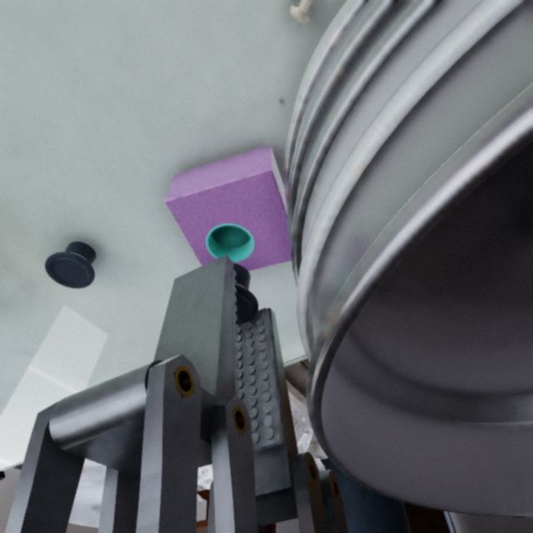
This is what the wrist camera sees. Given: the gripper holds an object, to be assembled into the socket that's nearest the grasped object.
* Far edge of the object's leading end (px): [230, 288]
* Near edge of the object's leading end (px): [233, 262]
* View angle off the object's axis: 48°
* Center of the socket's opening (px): [230, 243]
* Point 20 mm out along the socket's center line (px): [226, 271]
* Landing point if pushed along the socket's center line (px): [234, 244]
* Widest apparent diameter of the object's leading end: 39 px
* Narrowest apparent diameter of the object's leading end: 25 px
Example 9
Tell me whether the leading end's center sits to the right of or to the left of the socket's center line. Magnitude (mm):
2.2 mm right
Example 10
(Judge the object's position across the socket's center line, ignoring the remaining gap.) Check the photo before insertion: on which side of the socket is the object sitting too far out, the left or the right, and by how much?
The right, 2.2 mm
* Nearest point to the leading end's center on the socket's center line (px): [226, 275]
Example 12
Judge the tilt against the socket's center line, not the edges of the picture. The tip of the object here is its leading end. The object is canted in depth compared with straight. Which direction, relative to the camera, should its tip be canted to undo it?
Away from the camera
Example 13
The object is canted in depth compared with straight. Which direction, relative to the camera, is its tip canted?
Toward the camera
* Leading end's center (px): [231, 275]
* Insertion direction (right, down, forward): [-0.01, -0.65, 0.76]
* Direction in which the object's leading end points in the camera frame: [0.05, -0.72, 0.69]
